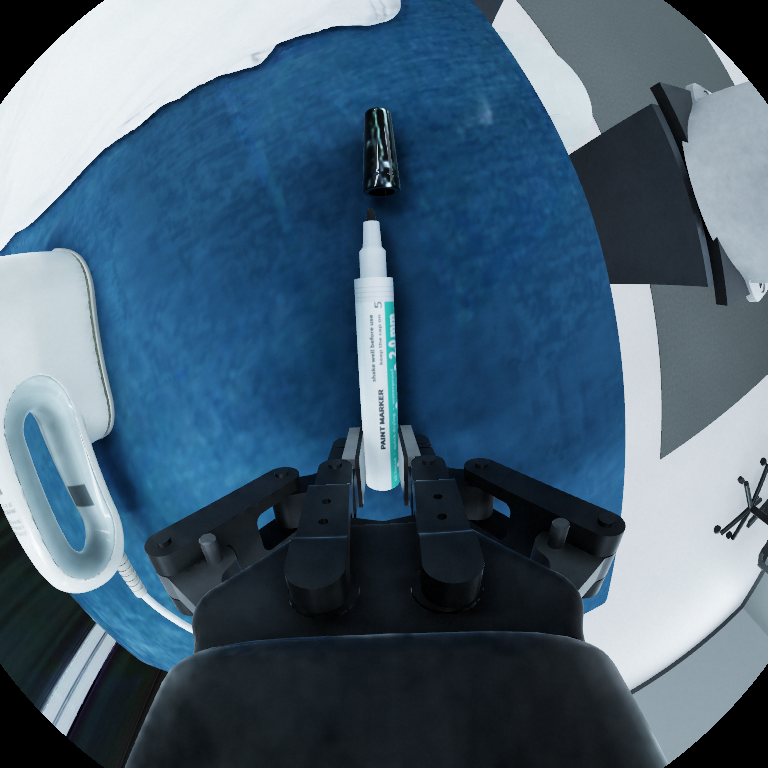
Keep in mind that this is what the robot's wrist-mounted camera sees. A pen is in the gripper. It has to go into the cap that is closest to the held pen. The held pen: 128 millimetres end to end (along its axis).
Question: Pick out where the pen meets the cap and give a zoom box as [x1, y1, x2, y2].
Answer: [290, 170, 410, 290]
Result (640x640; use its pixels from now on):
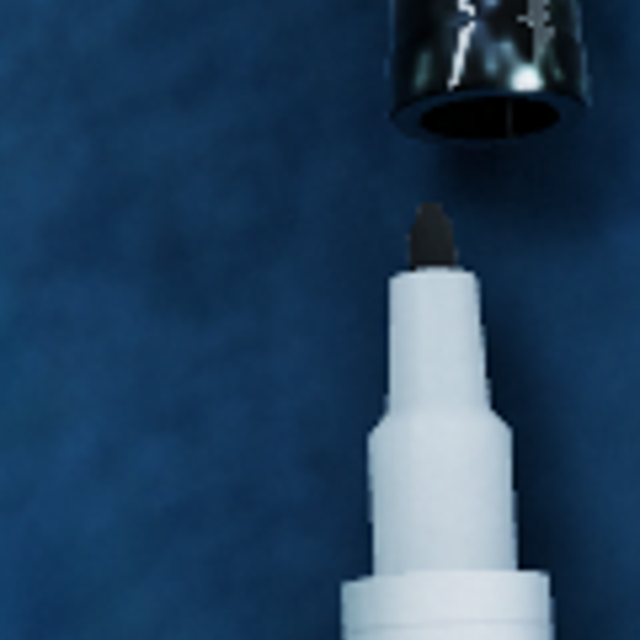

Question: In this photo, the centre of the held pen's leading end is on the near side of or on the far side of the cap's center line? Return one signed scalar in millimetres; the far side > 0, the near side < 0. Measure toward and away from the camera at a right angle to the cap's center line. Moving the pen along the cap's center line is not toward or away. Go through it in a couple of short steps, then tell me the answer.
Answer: Leading end at [430, 204], cap at [489, 118]
Gap along the axis ≈ 8.0 mm
Pushed straight in, it lands at [425, 114]
Its miss has a component of 7.1 px to the near side
Scale that way ≈ 3.77 px/mm
Offset = 7.1 / 3.77 = 1.9 mm
Answer: -1.9

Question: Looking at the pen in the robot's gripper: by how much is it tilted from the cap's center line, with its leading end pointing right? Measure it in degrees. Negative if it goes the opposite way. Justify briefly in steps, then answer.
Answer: Leading end at [430, 204]
30 mm back along its center line: [445, 561]
If it were straight, that would be at [447, 561]
The difference has a component of 2.5 px left
At about 12.58 px/mm, that's 2.5 / 12.58 = 0.2 mm
Its rear end leans asin(0.2 / 30) = 0° that way
Answer: 0
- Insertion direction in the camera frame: [-0.05, -0.97, -0.25]
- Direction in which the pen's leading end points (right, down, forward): [-0.04, -0.97, -0.23]
